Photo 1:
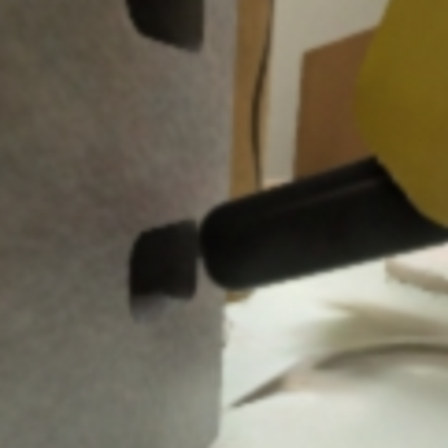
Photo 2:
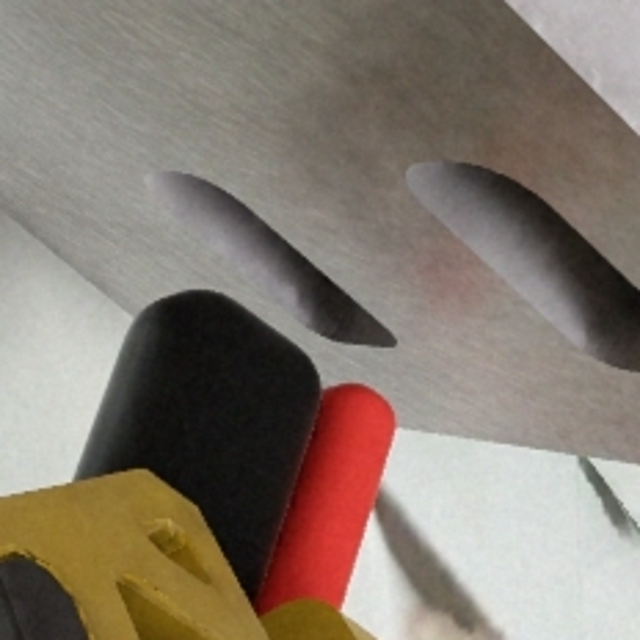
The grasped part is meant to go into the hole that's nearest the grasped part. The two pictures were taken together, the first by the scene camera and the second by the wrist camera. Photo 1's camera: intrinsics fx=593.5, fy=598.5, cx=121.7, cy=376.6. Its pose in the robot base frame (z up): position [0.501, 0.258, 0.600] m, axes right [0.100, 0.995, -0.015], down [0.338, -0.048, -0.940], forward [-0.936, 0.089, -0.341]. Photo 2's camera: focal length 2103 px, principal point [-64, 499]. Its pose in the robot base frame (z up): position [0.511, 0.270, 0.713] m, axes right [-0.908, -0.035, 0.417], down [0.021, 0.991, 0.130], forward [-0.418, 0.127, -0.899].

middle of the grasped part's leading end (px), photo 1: [217, 249]
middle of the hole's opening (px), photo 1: [167, 270]
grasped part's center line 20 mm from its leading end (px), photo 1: [395, 199]
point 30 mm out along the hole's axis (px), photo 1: [438, 290]
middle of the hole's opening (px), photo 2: [267, 260]
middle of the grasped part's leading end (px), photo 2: [272, 349]
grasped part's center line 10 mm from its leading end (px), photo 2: [231, 473]
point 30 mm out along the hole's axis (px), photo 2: [41, 621]
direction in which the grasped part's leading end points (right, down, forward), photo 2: [0.34, -0.87, 0.36]
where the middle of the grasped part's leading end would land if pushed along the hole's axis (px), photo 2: [313, 284]
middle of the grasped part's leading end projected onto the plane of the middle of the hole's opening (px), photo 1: [176, 246]
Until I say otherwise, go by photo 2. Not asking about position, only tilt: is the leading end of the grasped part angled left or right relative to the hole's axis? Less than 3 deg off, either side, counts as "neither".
left
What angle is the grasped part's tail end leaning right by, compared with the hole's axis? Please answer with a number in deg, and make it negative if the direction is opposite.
12
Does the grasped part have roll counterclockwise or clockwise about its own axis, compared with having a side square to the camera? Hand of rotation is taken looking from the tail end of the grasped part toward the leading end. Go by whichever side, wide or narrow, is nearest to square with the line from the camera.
clockwise
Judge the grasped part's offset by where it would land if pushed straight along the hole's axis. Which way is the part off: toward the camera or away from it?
Toward the camera, 0.9 mm.
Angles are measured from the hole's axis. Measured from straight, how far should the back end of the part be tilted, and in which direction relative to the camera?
13°, away from the camera
